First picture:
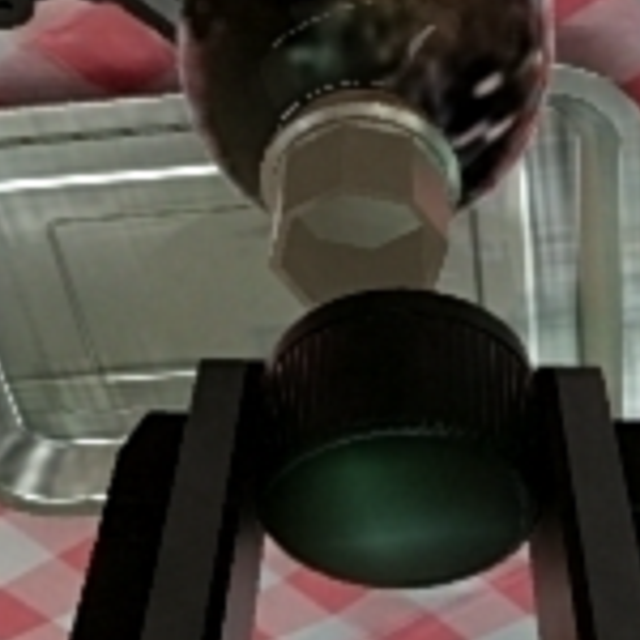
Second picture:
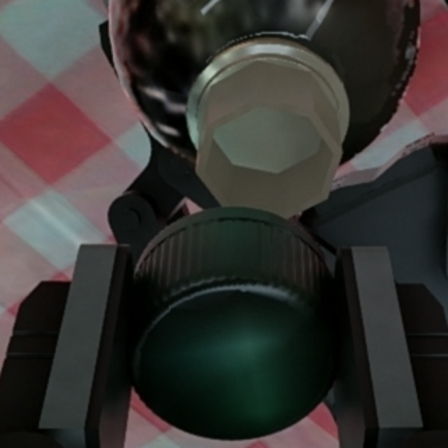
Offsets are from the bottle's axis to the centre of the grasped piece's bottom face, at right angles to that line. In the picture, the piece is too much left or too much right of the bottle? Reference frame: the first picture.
Too much right
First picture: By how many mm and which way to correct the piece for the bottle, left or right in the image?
5.3 mm left
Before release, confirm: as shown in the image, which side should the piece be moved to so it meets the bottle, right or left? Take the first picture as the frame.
Left
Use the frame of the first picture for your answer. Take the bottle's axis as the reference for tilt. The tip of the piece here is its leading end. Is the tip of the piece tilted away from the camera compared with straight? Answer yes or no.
no
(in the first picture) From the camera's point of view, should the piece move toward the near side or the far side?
Toward the far side.
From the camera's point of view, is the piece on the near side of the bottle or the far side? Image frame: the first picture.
The near side.
